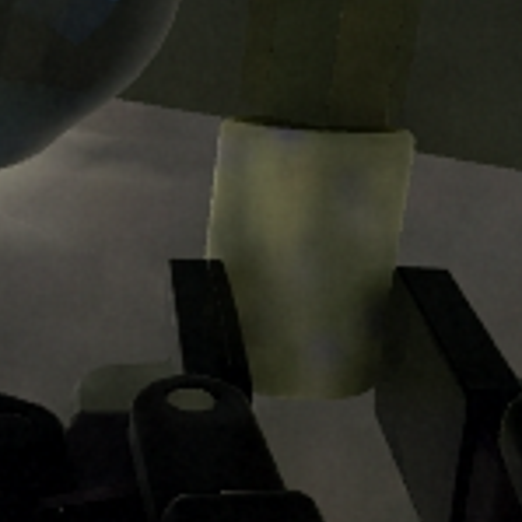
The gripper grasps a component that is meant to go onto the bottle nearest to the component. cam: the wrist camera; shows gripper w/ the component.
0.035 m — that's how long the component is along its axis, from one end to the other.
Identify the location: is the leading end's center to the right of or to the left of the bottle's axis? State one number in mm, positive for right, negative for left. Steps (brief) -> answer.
Leading end at (317, 123), bottle at (319, 104)
Gap along the axis ≈ 2.7 mm
Pushed straight on, it lands at (320, 103)
Its miss has a component of 0.2 px right
Scale that way ≈ 7.88 px/mm
Offset = 0.2 / 7.88 = 0.0 mm
Final answer: 0.0

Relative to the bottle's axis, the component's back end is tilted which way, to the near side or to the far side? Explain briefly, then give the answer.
Leading end at (317, 123)
30 mm back along its center line: (293, 344)
If it were straight, that would be at (285, 329)
The difference has a component of 18.0 px to the near side
At about 3.08 px/mm, that's 18.0 / 3.08 = 5.8 mm
Its back end leans asin(5.8 / 30) = 11° that way, so its leading end points to the far side
Final answer: Near side

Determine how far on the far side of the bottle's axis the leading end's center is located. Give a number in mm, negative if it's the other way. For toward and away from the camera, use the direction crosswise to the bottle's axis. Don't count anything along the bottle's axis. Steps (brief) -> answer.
Leading end at (317, 123), bottle at (319, 104)
Gap along the axis ≈ 2.7 mm
Pushed straight on, it lands at (320, 103)
Its miss has a component of 0.7 px to the far side
Scale that way ≈ 2.04 px/mm
Offset = 0.7 / 2.04 = 0.3 mm
Final answer: +0.3

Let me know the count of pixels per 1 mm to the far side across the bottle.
2.0

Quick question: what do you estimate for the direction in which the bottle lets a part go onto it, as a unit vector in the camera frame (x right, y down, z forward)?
[0.05, -0.90, -0.43]
